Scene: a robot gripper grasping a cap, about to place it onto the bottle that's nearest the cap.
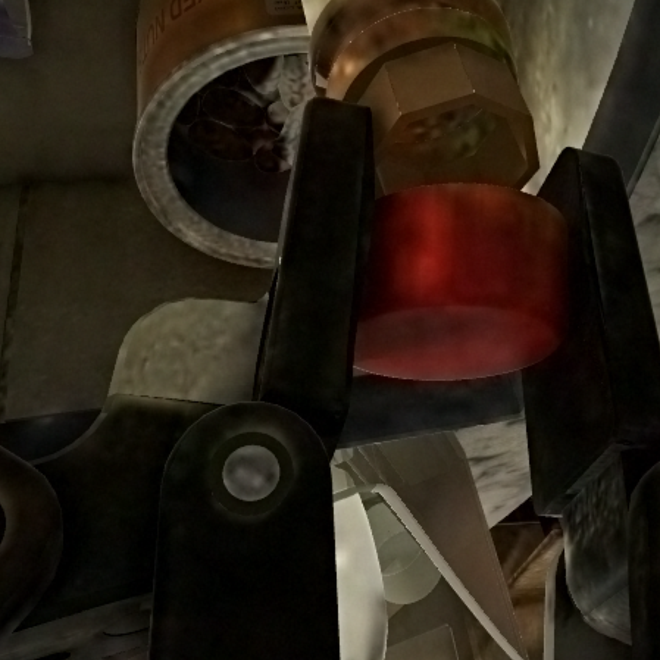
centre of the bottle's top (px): (455, 167)
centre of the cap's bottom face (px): (453, 237)
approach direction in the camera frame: [-0.26, -0.68, 0.68]
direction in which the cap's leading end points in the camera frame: [-0.03, -0.85, 0.52]
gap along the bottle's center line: 5.1 mm
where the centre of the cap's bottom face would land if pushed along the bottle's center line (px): (443, 206)
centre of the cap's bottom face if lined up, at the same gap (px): (466, 198)

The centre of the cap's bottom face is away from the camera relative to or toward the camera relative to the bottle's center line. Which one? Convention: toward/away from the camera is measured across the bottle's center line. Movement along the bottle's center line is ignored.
away

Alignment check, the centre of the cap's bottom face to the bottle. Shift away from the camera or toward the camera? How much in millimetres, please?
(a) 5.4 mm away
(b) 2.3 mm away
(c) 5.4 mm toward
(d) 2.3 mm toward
c

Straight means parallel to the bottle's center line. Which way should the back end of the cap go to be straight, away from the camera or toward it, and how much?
Toward the camera, 11 degrees.

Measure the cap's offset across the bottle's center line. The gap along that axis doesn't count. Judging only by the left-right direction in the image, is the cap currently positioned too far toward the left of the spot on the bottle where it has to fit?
Yes

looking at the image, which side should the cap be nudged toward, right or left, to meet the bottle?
right
